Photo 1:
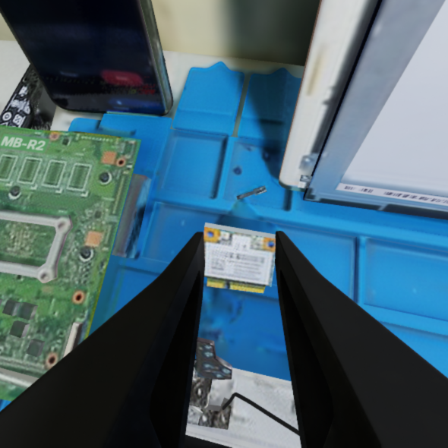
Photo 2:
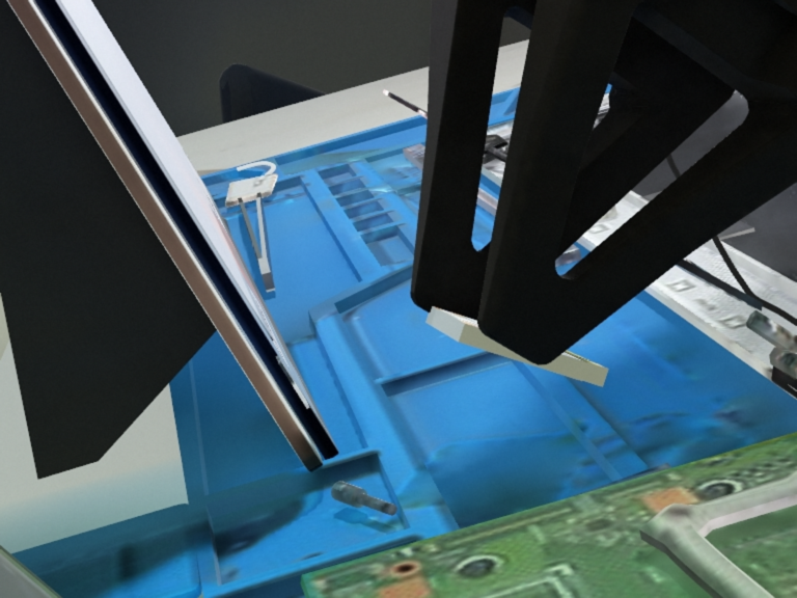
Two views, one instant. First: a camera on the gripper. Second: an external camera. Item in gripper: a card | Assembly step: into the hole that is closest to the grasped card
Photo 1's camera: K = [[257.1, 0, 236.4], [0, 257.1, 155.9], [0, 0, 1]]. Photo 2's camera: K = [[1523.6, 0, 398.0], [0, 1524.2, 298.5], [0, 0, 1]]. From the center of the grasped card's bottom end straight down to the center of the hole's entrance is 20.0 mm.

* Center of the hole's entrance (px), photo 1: (246, 247)
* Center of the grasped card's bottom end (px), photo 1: (238, 256)
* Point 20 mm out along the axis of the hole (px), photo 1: (243, 246)
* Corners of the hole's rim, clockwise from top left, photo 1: (155, 201), (357, 236), (355, 302), (139, 257)
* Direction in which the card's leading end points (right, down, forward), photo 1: [0.01, -0.27, 0.96]
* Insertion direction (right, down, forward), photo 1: [0.08, 0.34, 0.94]
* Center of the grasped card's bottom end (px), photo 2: (509, 353)
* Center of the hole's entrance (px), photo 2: (507, 454)
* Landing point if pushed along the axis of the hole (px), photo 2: (532, 451)
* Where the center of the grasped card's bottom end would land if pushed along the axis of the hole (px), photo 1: (241, 255)
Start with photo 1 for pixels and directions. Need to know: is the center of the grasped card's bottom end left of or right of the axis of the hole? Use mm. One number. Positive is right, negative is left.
-2
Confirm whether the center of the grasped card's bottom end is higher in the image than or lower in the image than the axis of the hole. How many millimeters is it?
Lower, 4 mm
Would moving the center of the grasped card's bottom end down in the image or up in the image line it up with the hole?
Up
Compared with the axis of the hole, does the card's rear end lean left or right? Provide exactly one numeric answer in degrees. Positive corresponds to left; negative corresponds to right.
-3.2
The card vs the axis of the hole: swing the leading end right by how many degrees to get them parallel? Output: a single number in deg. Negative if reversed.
3.2
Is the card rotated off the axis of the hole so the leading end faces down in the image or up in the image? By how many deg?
Up, 35.4°
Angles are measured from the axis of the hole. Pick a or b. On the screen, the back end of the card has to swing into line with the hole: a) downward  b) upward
b
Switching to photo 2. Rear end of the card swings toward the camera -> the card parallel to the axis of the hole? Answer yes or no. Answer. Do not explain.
Yes
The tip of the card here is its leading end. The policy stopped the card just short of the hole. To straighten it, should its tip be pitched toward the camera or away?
Its tip should be pitched away from the camera.
